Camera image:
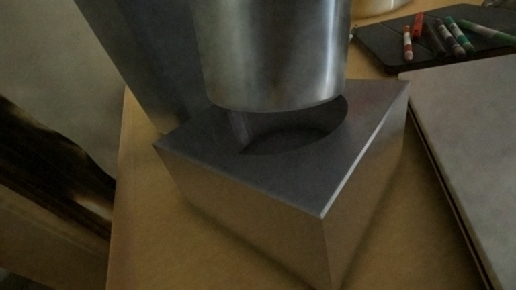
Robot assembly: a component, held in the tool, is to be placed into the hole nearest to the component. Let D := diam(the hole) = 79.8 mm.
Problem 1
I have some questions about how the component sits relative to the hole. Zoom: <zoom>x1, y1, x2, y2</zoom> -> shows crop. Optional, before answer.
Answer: <zoom>140, 0, 390, 250</zoom>
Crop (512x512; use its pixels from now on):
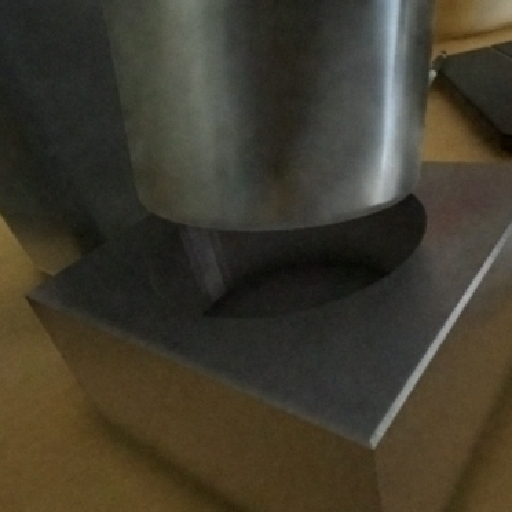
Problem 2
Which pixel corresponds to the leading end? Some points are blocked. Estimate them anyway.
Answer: [275, 184]
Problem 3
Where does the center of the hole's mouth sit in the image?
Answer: [280, 232]
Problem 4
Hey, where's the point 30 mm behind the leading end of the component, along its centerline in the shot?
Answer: [269, 63]
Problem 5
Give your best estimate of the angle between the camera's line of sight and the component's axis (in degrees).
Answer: 74°
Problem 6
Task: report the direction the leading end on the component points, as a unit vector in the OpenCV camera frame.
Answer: [0.08, 0.87, 0.48]
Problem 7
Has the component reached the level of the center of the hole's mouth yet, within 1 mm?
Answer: no
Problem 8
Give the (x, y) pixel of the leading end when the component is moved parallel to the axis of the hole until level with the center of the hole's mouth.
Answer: [285, 229]
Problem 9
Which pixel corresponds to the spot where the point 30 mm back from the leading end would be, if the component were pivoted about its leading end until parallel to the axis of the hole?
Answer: [249, 68]
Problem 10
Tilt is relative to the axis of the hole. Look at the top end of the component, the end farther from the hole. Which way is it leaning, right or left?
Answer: Right
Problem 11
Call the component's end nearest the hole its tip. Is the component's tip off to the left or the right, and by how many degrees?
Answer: The left, 10°
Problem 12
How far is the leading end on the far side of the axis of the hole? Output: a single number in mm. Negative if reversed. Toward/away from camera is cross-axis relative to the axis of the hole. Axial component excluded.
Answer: 1
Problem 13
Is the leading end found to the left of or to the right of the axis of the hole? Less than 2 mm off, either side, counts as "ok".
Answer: ok
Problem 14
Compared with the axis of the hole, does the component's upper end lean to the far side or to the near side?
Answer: far side
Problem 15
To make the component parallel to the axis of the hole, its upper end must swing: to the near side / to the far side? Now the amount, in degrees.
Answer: near side, 5°
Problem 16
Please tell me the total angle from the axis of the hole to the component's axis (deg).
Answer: 11°
